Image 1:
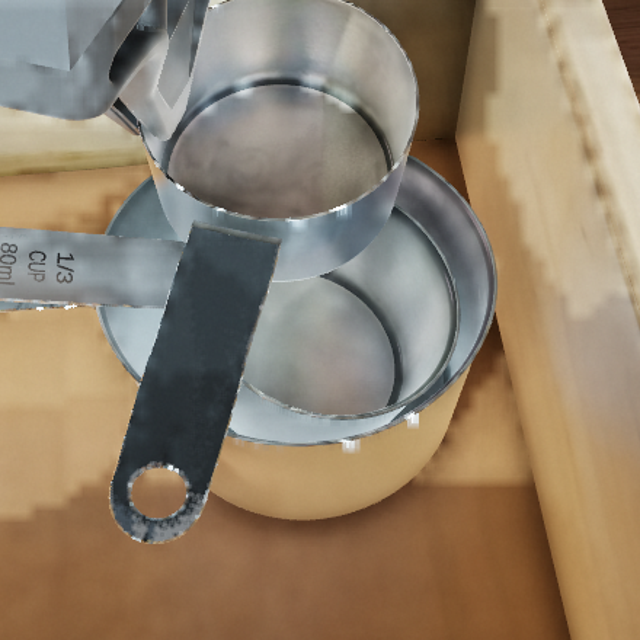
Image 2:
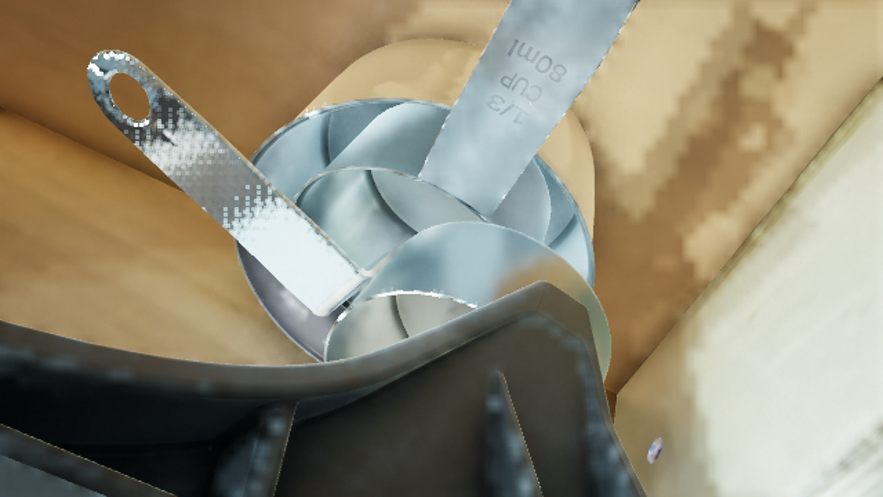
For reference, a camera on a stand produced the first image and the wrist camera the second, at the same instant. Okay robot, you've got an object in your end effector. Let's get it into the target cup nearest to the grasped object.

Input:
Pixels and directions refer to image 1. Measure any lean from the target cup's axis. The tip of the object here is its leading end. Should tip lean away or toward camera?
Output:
toward

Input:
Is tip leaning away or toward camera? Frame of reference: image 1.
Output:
away

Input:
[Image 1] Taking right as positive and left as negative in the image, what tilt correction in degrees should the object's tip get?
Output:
2°

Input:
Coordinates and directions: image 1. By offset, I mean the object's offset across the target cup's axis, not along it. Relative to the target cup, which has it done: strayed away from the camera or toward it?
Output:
away

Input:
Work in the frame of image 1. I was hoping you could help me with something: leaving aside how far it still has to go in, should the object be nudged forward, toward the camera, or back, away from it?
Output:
forward

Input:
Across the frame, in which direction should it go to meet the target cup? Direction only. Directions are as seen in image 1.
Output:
right
